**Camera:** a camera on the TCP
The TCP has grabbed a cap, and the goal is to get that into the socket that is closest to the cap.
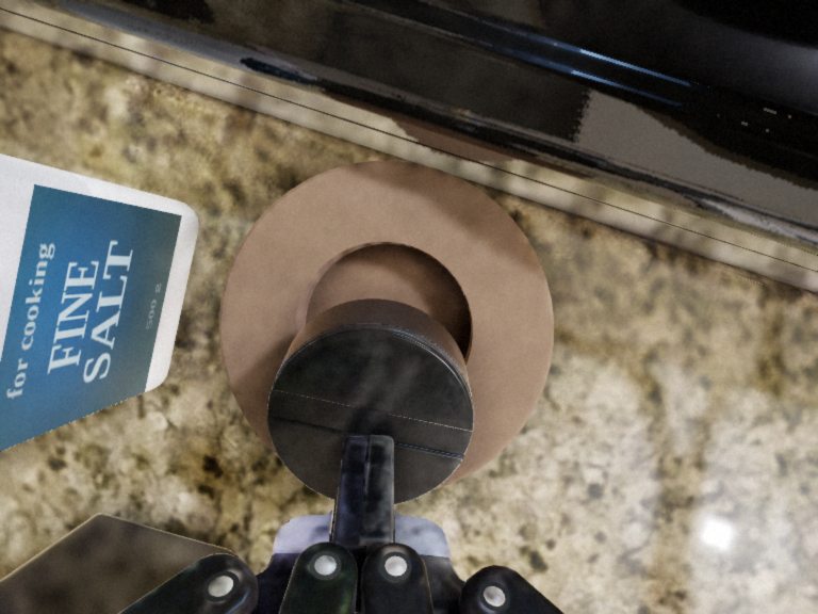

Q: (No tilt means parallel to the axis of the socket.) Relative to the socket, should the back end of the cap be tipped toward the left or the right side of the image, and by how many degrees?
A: Toward the left side, 3 degrees
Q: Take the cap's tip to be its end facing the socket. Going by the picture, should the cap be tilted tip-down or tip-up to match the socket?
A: tip-down
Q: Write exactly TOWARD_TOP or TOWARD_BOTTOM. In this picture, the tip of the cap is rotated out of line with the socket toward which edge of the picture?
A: TOWARD_TOP
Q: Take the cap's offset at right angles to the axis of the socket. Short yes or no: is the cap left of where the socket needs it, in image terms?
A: Yes
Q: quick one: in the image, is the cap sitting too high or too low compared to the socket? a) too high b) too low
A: b
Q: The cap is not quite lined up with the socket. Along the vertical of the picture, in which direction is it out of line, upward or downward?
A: Downward
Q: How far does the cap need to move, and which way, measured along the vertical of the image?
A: 14.8 mm toward the top
